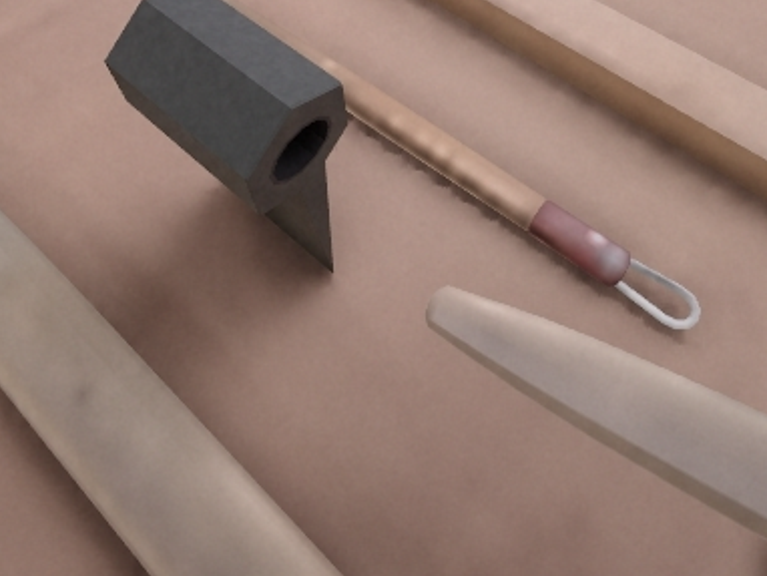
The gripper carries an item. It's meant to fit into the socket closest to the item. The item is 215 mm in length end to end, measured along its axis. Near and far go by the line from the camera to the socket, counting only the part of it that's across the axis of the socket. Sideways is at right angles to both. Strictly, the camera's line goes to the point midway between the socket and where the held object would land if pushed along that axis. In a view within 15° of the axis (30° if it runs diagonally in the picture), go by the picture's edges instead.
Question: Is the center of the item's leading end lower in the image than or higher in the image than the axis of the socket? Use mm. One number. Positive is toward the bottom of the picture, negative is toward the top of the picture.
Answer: 6.7
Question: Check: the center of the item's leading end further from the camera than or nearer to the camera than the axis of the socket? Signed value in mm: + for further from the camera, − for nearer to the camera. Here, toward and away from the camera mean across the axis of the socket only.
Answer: -2.7
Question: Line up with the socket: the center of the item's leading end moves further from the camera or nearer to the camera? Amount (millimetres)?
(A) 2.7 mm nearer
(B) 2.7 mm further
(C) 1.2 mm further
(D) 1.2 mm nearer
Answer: B
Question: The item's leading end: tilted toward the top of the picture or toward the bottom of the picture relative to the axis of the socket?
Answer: Down
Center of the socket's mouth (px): [301, 150]
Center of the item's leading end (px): [432, 303]
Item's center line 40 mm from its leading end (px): [700, 440]
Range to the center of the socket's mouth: 14.6 cm
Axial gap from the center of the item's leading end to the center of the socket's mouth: 35.4 mm
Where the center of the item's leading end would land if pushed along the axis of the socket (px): [274, 175]
